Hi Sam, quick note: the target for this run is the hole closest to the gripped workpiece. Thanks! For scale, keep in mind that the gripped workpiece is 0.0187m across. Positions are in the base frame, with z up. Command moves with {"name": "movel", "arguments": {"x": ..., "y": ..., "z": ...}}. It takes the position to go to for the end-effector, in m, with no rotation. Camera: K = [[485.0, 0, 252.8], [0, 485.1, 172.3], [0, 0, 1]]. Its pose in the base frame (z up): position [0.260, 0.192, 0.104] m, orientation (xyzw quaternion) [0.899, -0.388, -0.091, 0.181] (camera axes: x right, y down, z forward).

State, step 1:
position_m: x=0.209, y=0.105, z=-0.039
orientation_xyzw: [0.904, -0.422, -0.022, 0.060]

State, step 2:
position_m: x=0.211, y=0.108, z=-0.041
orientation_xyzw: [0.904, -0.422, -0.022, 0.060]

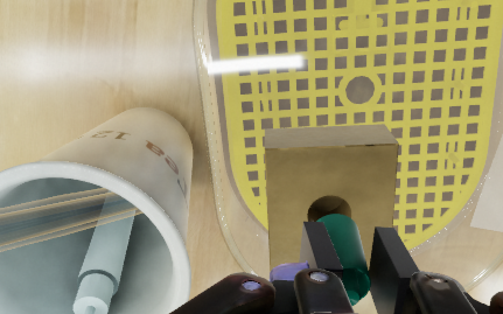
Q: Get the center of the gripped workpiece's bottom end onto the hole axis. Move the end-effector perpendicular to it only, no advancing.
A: {"name": "movel", "arguments": {"x": 0.207, "y": 0.102, "z": -0.041}}
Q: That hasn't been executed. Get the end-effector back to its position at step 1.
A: {"name": "movel", "arguments": {"x": 0.209, "y": 0.105, "z": -0.039}}
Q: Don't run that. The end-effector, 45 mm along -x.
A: {"name": "movel", "arguments": {"x": 0.166, "y": 0.108, "z": -0.041}}
